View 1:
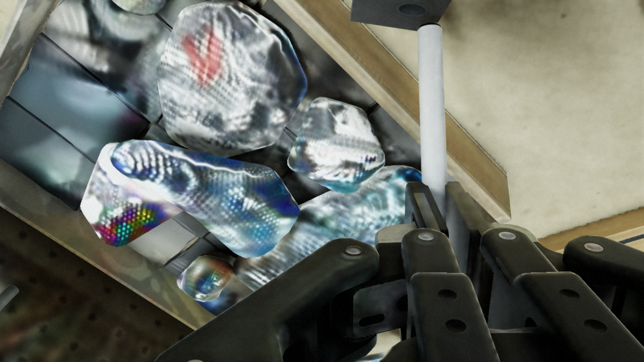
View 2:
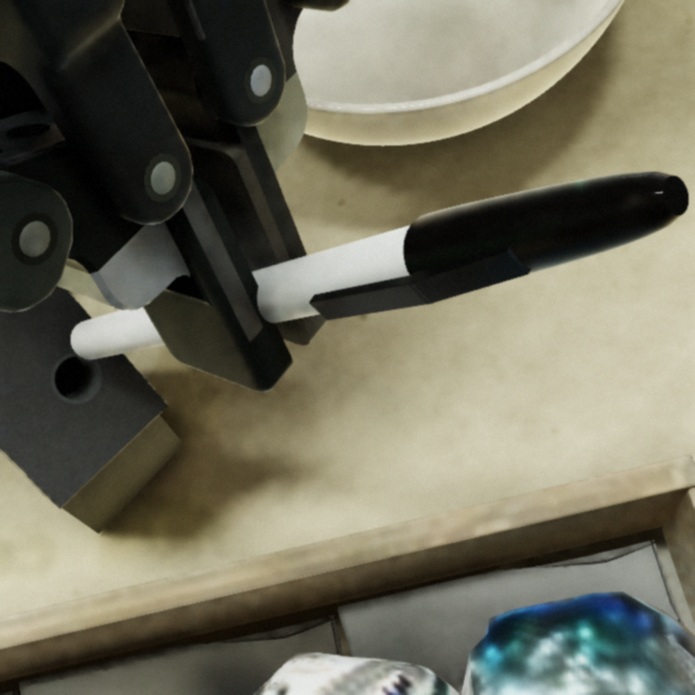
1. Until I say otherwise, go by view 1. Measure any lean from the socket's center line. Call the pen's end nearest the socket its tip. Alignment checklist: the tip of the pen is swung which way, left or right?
left

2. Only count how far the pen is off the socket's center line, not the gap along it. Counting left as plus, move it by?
6.6 mm

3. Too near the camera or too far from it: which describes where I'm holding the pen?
Too near the camera.
